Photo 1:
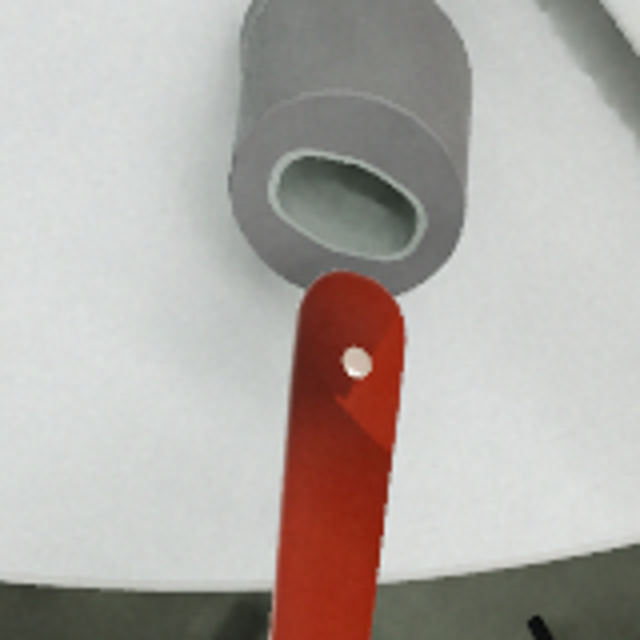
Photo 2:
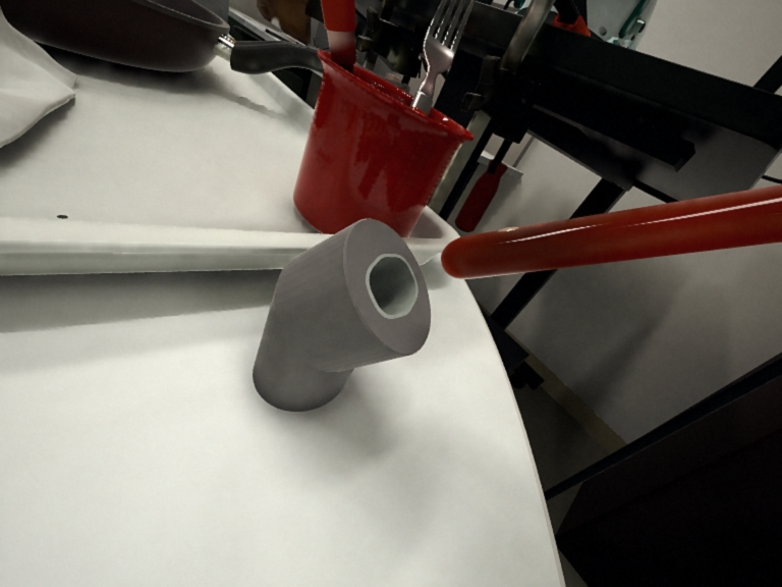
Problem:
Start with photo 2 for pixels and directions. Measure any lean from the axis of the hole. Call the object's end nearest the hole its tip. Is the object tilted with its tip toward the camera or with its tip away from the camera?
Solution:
It's tilted 5° with its tip toward the camera.

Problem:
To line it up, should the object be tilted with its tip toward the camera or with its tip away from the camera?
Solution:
Tilt it 5° with its tip away from the camera.

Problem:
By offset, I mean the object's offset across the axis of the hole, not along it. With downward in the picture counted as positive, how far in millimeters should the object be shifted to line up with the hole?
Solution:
+1 mm

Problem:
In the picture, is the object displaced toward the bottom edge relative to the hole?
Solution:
No

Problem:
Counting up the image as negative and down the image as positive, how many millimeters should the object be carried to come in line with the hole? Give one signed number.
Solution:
+1 mm

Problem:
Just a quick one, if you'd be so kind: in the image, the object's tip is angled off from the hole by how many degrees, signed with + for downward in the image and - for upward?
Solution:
-14°

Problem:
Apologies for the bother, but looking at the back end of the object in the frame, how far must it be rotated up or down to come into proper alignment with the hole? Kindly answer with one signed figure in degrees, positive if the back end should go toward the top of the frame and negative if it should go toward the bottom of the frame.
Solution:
+14°

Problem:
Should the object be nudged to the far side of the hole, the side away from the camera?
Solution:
No
